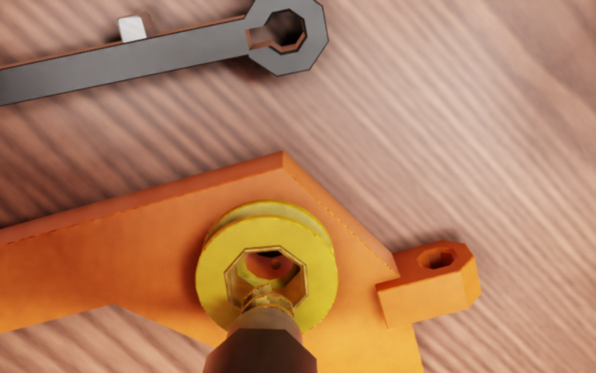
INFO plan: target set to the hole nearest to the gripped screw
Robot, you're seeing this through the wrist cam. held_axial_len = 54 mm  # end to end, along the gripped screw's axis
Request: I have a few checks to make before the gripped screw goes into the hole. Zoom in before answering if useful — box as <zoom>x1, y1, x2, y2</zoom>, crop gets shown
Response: <zoom>200, 183, 390, 373</zoom>
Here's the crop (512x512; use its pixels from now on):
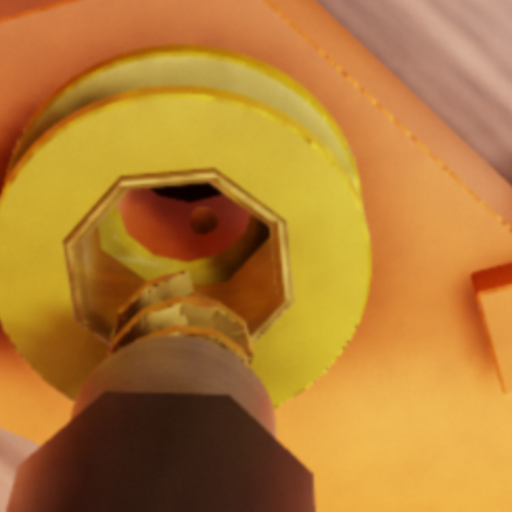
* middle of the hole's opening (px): (179, 273)
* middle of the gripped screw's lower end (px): (182, 329)
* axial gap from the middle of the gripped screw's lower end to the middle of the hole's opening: 2.0 mm
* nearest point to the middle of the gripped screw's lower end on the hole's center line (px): (178, 285)
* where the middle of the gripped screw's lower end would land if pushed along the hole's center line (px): (183, 317)
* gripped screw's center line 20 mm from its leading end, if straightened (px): (175, 475)
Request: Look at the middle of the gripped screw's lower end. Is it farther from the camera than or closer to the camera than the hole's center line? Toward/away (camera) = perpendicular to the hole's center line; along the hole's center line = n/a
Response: farther
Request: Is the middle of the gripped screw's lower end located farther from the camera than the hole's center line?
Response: yes
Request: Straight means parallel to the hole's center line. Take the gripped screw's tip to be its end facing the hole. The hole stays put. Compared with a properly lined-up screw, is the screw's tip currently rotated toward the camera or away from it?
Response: The tip is rotated 4° away from the camera.
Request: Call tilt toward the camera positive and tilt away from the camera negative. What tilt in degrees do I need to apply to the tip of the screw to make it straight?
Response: +4°
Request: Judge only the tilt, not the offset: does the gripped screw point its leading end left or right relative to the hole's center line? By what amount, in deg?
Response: right, 1 deg
